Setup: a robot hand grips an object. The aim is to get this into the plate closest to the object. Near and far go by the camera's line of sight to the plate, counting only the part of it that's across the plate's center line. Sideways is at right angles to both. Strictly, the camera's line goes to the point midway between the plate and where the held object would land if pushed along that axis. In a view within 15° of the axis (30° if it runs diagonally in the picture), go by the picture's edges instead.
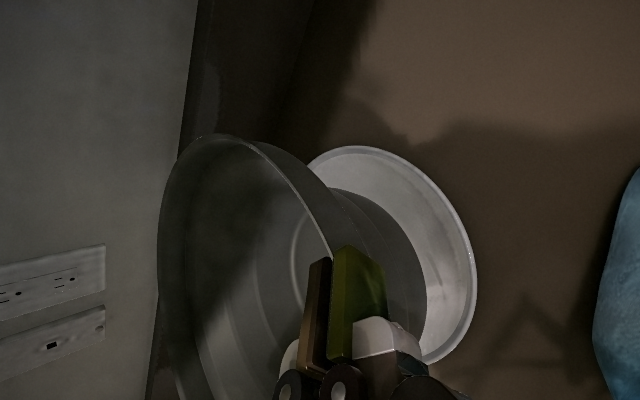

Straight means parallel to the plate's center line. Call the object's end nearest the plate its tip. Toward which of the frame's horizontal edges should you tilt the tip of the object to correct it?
Toward the top edge

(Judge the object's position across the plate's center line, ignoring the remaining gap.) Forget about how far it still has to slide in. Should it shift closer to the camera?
No

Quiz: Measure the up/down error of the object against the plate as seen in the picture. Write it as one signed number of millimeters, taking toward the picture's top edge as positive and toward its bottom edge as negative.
-11 mm

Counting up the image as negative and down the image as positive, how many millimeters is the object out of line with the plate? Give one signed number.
+11 mm
